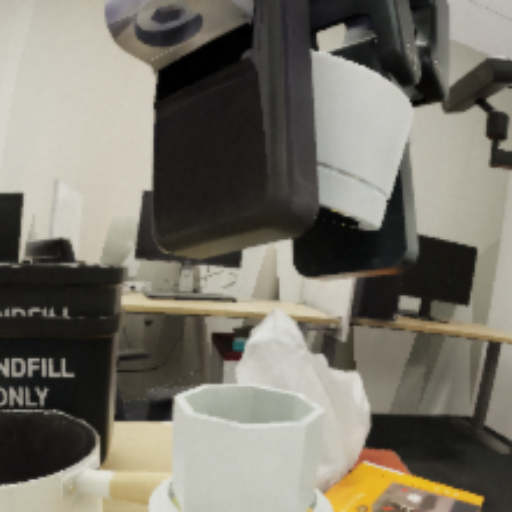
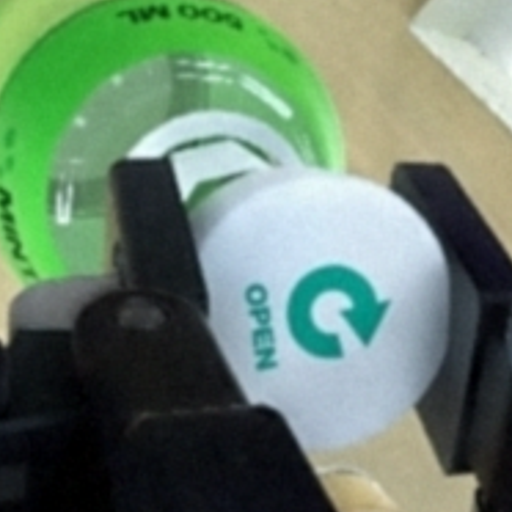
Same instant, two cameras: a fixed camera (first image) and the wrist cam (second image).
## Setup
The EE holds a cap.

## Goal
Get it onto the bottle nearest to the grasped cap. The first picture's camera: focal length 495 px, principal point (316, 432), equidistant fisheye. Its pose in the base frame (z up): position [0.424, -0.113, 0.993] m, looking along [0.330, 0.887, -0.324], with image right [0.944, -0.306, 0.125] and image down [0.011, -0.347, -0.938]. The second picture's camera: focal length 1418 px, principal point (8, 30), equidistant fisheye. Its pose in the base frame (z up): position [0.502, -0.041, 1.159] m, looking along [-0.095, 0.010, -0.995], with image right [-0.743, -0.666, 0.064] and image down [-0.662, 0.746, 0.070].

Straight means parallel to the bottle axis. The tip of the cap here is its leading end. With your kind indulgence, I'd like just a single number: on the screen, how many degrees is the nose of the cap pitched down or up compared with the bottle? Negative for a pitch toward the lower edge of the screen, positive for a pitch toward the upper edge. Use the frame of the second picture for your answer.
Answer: -9°
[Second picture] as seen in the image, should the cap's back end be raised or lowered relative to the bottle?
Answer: it should be lowered.
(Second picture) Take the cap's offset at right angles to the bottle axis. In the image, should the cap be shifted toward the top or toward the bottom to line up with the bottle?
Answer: Toward the bottom
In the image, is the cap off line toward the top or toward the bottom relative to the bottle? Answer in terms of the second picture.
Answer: Toward the top
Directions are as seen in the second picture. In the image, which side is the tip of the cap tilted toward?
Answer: Right
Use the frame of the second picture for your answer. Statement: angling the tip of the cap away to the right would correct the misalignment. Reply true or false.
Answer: false
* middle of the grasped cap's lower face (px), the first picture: (285, 204)
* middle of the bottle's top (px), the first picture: (248, 402)
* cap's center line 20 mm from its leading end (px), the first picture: (322, 88)
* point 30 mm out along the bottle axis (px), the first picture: (269, 213)
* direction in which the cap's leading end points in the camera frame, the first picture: [-0.28, 0.90, 0.33]
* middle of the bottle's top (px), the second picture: (240, 245)
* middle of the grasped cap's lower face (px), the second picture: (284, 292)
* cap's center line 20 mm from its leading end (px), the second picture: (321, 312)
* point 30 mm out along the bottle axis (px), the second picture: (295, 299)
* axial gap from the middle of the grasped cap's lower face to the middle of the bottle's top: 31.7 mm
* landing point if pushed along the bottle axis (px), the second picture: (226, 235)
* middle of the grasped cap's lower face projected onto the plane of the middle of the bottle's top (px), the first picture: (262, 402)
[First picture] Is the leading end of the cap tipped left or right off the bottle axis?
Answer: left
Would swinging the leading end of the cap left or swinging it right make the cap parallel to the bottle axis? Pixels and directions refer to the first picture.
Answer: right
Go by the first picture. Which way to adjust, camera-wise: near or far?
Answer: Near.
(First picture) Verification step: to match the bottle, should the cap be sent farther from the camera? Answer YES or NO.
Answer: NO
